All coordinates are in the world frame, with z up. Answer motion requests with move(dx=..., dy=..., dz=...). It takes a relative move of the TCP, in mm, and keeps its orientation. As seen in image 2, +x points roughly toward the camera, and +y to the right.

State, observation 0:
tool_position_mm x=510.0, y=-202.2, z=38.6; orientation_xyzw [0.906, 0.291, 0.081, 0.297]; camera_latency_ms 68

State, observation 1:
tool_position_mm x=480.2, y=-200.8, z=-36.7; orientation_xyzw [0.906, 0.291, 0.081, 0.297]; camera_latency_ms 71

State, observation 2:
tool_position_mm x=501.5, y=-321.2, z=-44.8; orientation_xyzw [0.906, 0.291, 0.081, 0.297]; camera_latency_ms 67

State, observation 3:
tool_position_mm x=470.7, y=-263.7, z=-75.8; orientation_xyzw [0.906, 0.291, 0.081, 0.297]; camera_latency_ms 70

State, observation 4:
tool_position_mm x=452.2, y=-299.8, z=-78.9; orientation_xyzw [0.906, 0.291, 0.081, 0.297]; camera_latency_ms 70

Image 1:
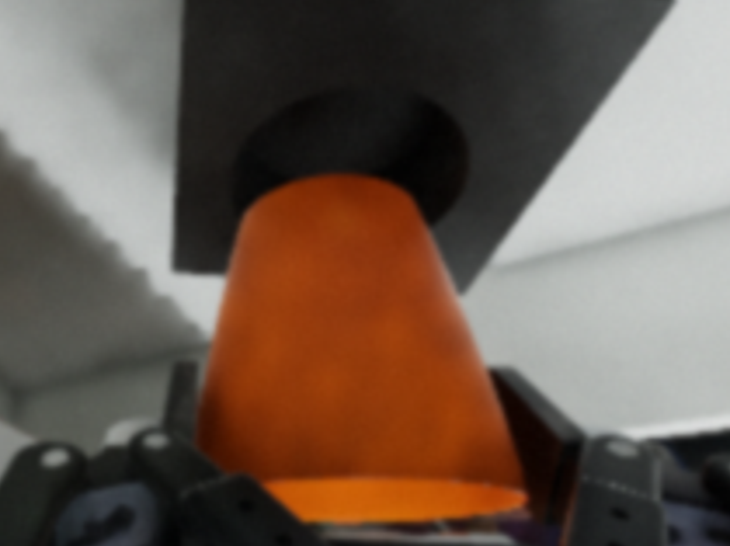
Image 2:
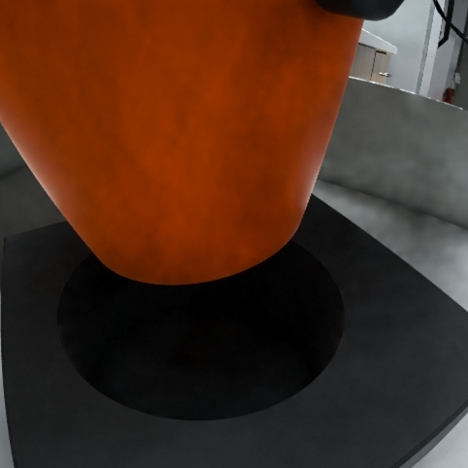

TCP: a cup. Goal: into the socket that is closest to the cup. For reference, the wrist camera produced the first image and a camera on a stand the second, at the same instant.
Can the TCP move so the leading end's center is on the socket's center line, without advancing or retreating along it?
move(dx=7.2, dy=2.3, dz=0.0)

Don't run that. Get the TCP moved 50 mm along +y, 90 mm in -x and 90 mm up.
move(dx=-90.0, dy=50.0, dz=90.0)

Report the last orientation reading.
[0.906, 0.291, 0.081, 0.297]
